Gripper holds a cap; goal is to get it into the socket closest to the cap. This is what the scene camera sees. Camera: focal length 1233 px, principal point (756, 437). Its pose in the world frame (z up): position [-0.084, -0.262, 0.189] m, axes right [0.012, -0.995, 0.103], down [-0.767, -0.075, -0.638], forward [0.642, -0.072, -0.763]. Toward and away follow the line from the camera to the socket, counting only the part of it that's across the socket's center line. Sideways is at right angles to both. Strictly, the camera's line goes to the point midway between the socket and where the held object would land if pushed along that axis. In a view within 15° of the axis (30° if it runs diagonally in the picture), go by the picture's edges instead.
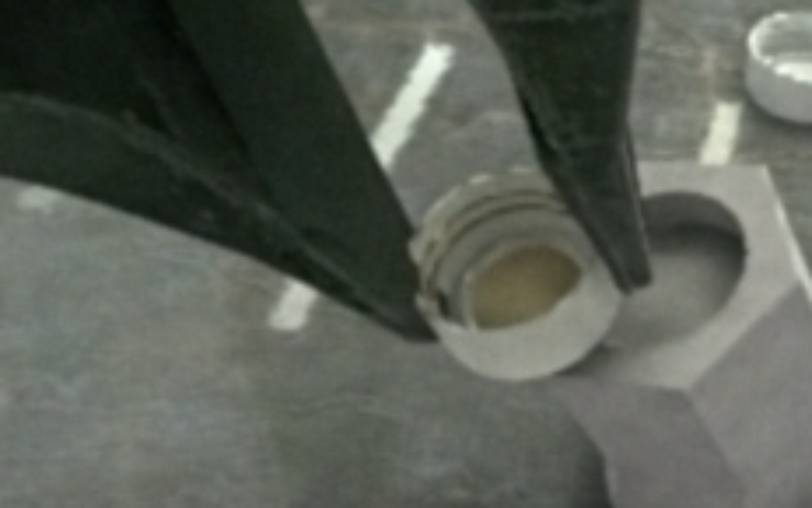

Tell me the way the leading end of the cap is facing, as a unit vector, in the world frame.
[0.23, -0.24, -0.94]
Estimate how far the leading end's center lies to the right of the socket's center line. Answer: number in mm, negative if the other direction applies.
-19
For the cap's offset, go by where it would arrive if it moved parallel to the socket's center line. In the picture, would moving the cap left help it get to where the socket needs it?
No
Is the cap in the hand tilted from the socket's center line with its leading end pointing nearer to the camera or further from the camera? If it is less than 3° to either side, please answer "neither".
further
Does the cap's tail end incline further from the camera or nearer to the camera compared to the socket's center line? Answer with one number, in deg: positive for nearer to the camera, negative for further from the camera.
+6.6
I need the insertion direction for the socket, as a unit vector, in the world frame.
[0.17, -0.37, -0.91]
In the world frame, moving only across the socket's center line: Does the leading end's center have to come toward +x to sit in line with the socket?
yes
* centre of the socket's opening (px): (654, 267)
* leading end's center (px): (531, 301)
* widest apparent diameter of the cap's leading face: 187 px
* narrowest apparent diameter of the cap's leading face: 149 px
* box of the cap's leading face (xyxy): [442, 225, 622, 383]
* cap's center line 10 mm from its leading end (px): (511, 265)
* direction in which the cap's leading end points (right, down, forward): [0.15, 0.44, 0.89]
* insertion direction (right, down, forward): [0.28, 0.48, 0.83]
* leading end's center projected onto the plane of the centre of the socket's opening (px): (540, 313)
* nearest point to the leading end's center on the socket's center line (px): (646, 254)
